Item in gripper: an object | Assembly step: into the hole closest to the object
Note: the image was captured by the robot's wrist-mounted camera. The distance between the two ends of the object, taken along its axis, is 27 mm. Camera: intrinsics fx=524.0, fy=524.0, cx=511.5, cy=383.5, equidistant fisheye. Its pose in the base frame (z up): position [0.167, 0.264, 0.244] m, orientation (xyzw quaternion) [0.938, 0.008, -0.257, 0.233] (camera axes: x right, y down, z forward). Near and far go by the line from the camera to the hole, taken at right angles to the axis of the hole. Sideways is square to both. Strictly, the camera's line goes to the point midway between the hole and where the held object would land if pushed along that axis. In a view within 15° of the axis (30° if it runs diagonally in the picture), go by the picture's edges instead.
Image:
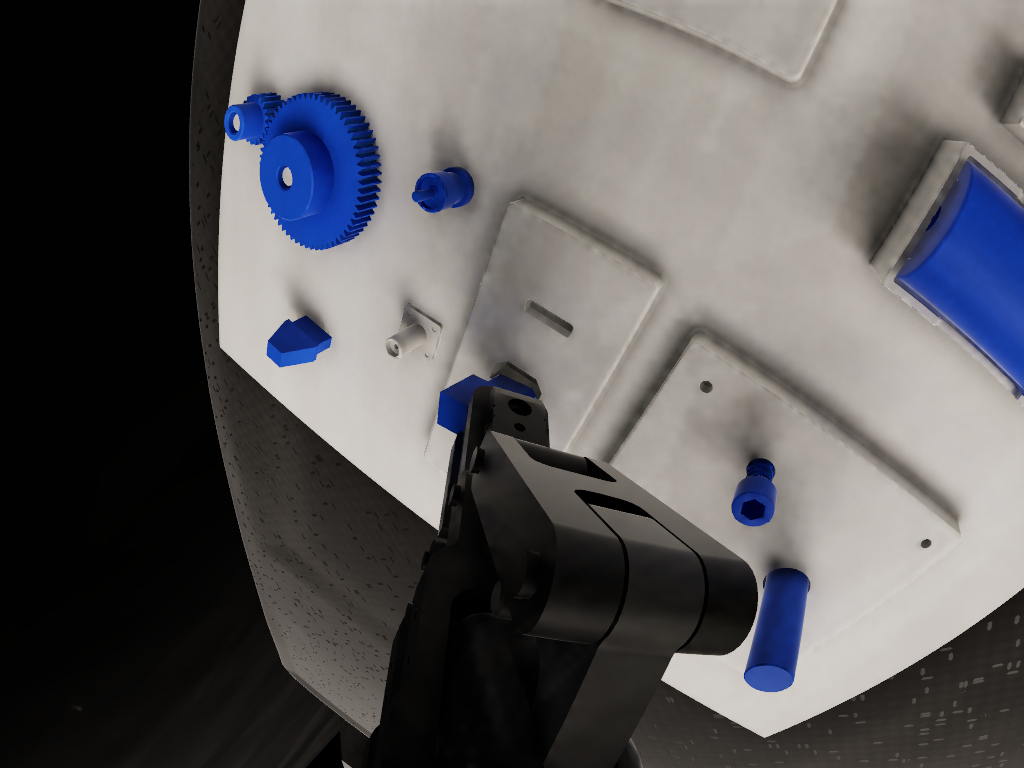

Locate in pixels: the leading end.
(514, 391)
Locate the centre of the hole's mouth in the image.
(516, 381)
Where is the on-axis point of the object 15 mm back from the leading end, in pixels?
(488, 407)
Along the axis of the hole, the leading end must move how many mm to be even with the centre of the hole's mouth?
1.5 mm
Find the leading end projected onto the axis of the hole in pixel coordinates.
(514, 383)
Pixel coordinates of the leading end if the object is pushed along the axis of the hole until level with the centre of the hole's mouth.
(516, 389)
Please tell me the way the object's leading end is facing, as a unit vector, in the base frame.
[0.06, -0.10, -0.99]
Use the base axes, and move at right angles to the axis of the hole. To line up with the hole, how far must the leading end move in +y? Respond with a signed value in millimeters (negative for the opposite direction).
2.7
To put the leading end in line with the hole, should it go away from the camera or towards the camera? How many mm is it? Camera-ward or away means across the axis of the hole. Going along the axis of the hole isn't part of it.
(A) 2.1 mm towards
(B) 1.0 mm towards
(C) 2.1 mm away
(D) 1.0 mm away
A
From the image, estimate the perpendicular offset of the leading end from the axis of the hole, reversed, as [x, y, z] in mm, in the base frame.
[0.3, 2.7, 0.0]
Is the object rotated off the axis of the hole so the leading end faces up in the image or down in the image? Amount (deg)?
7° down
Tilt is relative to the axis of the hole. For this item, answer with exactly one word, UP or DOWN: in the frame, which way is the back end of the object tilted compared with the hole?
UP
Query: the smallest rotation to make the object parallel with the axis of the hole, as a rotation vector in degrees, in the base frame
[6, 4, 0]
